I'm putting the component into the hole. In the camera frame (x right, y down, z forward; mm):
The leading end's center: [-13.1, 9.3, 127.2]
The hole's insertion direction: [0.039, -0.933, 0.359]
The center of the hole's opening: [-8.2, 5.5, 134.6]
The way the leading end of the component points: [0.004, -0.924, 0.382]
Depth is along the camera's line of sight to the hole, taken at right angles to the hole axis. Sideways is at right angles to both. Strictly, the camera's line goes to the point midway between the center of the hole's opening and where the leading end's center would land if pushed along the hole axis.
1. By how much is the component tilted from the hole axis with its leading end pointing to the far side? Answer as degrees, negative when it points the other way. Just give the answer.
2

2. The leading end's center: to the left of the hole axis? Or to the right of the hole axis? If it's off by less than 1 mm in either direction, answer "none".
left

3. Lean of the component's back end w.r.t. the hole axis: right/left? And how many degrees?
right, 2°

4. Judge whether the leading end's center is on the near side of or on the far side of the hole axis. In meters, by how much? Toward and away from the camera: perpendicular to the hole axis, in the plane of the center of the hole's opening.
near side, 0.0050 m
